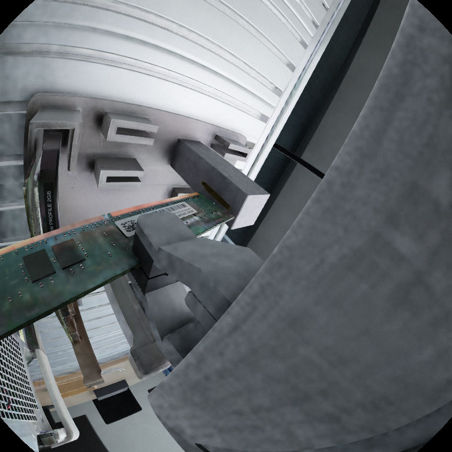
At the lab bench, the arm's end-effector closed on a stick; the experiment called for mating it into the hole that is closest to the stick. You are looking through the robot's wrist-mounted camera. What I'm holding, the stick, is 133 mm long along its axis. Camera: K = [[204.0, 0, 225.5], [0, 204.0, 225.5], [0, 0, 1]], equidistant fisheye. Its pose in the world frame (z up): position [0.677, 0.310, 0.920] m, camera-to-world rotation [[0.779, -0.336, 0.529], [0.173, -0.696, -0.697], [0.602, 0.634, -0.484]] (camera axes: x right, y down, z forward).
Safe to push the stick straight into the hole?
Not yet. Tilt the stick's rear end 7 degrees up in the image and 16 degrees farther from the camera, pivoting on its leading end. Shift the stick 6.8 mm up in the image and 6.8 mm farther from the camera. Then guide it straight in.
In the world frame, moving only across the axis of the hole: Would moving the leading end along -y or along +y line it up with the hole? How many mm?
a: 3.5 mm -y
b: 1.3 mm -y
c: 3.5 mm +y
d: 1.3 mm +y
d
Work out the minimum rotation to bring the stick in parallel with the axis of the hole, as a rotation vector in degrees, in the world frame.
[-4, -16, 4]
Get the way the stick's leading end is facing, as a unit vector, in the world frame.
[0.90, -0.32, -0.29]
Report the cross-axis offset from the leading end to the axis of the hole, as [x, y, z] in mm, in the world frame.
[0.3, 1.3, -9.5]
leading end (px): [215, 204]
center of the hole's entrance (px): [214, 194]
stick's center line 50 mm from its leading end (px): [162, 222]
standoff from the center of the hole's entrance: 5.5 mm
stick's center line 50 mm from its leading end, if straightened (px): [146, 212]
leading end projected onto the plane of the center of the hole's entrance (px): [221, 203]
